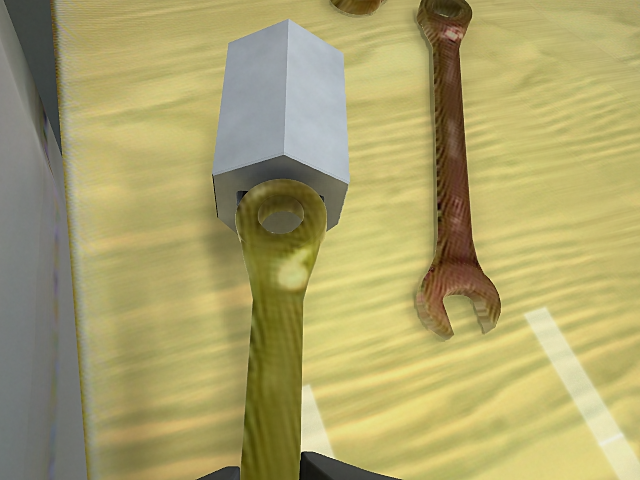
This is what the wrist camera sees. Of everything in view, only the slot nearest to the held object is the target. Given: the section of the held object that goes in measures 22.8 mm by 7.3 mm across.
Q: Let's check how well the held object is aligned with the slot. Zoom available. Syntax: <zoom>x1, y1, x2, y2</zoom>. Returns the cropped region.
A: <zoom>150, 70, 540, 460</zoom>
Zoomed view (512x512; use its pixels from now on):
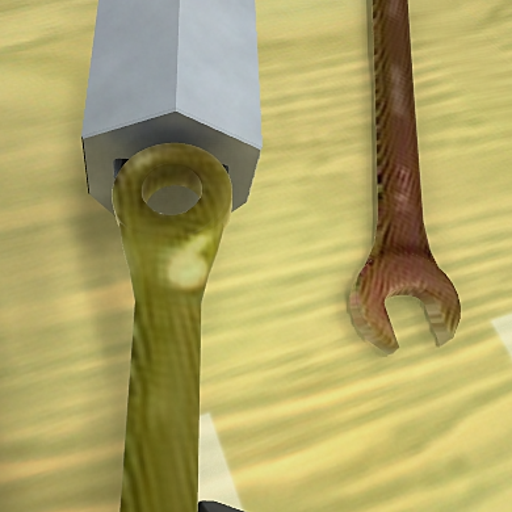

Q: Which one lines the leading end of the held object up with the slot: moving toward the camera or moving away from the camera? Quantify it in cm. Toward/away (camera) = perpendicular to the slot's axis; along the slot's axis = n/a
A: 0.8 cm away

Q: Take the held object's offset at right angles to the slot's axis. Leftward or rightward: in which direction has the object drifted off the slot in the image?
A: Rightward

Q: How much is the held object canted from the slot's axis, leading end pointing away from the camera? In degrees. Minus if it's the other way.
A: 1.1

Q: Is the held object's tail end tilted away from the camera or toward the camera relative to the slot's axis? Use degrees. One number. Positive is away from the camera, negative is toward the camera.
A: -1.1

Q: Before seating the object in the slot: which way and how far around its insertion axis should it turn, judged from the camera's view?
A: clockwise 6.2°

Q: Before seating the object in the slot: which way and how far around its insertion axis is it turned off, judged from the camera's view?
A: counterclockwise 6.2°

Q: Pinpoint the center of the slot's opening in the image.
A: (170, 173)

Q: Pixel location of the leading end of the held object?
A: (174, 151)

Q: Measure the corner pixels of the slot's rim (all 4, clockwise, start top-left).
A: (112, 157), (229, 164), (224, 187), (113, 181)

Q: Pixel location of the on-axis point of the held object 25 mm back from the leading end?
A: (170, 261)

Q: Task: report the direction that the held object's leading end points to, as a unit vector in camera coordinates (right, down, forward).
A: [-0.01, -0.86, 0.52]

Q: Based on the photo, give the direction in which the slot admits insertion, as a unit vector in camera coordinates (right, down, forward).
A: [-0.01, -0.87, 0.50]

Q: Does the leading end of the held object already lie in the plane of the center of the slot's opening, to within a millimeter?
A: Yes

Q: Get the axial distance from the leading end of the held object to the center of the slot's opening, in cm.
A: 0.0

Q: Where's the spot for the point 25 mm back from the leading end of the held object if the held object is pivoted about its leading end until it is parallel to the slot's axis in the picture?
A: (170, 262)

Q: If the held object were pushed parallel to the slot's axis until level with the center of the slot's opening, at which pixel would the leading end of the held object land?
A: (174, 149)

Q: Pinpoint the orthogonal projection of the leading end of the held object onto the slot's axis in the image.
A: (170, 175)
